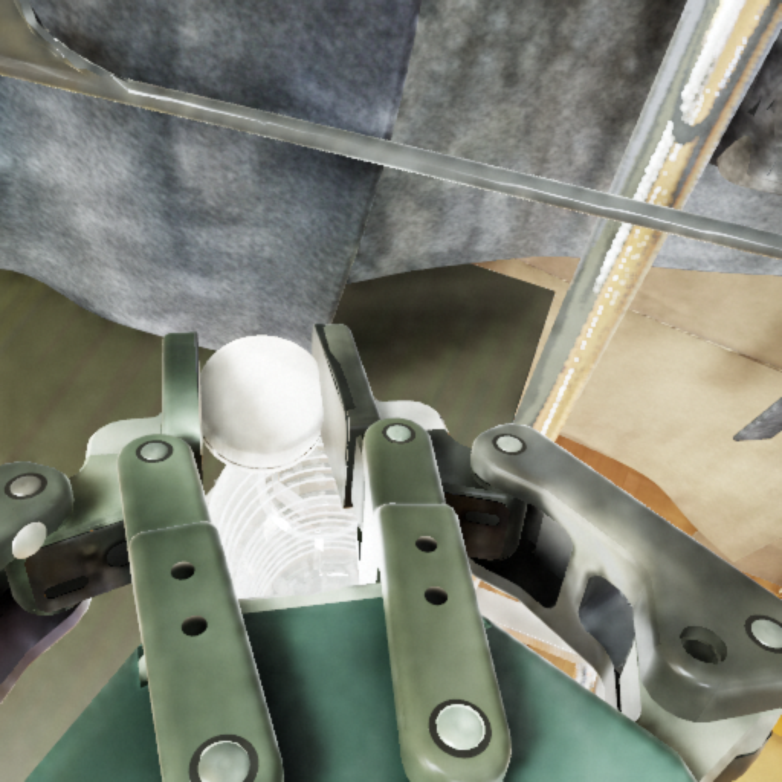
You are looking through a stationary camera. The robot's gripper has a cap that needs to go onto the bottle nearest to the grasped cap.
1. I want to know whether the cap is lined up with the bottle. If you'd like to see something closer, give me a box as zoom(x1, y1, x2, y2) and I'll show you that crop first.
zoom(60, 170, 450, 560)
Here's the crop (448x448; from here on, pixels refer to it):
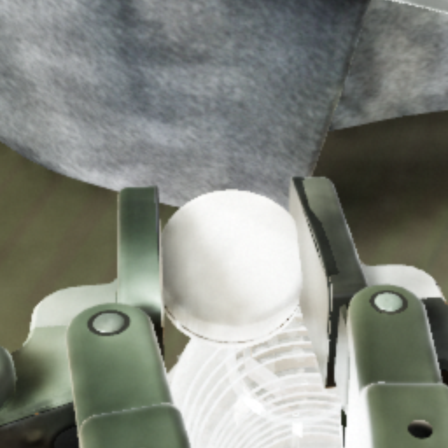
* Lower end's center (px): (231, 279)

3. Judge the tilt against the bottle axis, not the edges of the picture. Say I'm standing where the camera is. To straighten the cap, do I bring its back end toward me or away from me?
Away

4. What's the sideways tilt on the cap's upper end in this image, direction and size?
Right, 7°

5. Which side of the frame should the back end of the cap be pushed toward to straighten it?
Left

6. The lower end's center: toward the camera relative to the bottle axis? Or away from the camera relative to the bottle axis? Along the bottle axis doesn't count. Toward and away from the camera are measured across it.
Away

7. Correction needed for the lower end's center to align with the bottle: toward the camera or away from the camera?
Toward
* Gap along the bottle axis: 5 mm
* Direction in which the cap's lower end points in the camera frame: [-0.18, 0.43, 0.89]
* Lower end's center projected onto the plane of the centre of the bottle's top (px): (234, 291)
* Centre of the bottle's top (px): (296, 331)

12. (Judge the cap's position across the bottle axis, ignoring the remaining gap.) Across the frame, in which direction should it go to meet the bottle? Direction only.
right
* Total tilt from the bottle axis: 8 deg
